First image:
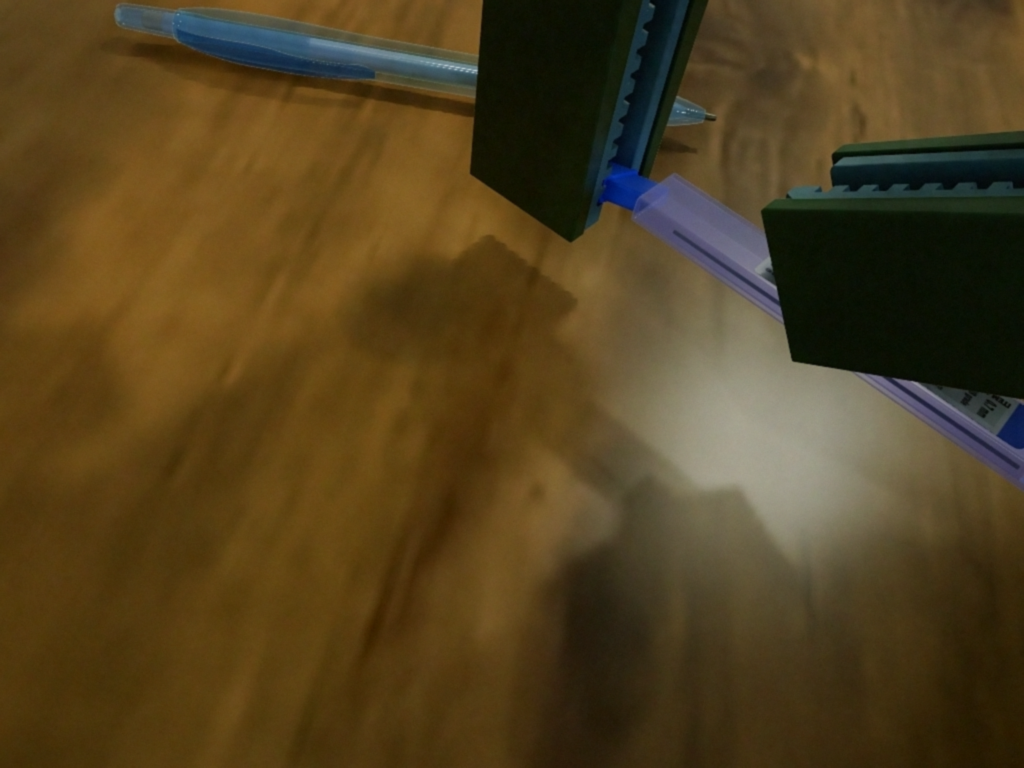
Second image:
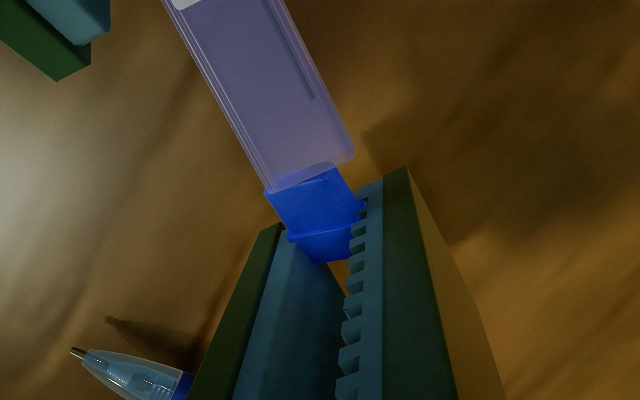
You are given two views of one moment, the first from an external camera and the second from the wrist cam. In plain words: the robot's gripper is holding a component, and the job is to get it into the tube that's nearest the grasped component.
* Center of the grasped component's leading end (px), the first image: (654,200)
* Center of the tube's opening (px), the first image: (652,195)
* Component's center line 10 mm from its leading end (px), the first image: (606,181)
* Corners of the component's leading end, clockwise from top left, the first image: (641,193), (671,186), (666,206), (636,214)
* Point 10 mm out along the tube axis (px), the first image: (606,164)
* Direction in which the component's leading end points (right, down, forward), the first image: [0.75, 0.43, -0.51]
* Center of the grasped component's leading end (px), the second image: (296,176)
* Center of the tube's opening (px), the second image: (312,170)
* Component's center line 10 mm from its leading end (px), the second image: (334,234)
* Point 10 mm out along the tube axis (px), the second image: (350,242)
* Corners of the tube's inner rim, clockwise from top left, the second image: (277,180), (351,148), (349,159), (273,192)
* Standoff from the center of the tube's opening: 1 mm
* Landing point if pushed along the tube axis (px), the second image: (293,170)
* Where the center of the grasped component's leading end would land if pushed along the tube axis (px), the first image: (658,203)

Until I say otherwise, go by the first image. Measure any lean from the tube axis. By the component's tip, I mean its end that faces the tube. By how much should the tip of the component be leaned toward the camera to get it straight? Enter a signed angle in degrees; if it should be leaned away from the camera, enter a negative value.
-8.5°

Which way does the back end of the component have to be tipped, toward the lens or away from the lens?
Toward the lens

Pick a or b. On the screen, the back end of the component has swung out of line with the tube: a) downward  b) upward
a

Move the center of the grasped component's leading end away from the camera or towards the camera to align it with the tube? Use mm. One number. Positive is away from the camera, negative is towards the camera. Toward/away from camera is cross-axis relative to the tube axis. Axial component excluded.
-4

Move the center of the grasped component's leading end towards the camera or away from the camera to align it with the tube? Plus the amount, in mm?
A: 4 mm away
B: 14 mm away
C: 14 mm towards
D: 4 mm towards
D

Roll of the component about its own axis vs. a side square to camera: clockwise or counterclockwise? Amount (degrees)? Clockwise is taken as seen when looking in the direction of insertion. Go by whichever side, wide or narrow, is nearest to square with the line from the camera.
Clockwise, 18.1°

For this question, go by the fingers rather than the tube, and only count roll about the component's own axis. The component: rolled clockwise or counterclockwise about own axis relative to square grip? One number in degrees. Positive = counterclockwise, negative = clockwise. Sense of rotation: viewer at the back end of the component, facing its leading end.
18.2

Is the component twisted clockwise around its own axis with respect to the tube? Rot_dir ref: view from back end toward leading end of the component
No

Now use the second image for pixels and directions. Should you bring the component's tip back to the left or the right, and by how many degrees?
The right, 4.4°

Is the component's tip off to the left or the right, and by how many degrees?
The left, 4.4°
